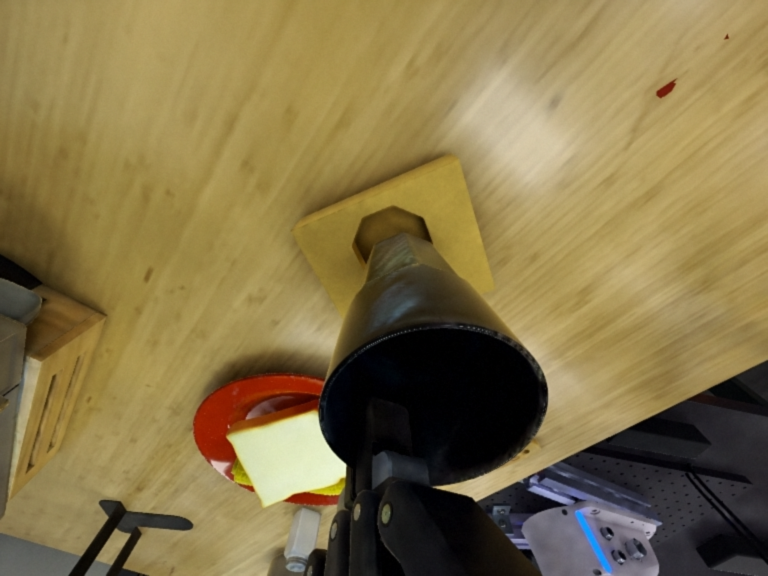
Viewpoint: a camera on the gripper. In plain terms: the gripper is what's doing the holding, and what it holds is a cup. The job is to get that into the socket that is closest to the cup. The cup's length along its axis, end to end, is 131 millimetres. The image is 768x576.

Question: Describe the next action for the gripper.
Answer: Tilt the cup's back end 4 deg left and 3 deg away from the camera, pivoting on its leading end. Move the cup 7 mm left and 14 mm towards the camera. Then guide it straight in.

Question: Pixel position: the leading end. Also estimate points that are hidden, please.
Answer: (402, 268)

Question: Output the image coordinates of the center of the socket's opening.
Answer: (392, 246)

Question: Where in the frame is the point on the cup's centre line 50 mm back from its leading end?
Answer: (409, 301)

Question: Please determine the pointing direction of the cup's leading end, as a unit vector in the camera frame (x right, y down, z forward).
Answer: [-0.02, -0.45, 0.89]

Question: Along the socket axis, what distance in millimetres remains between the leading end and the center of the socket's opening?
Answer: 7 mm

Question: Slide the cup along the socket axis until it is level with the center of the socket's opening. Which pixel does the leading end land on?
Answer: (402, 264)

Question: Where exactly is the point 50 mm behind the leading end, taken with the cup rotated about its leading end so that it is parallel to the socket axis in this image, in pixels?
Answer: (403, 306)

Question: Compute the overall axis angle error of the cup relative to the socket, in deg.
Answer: 5 deg
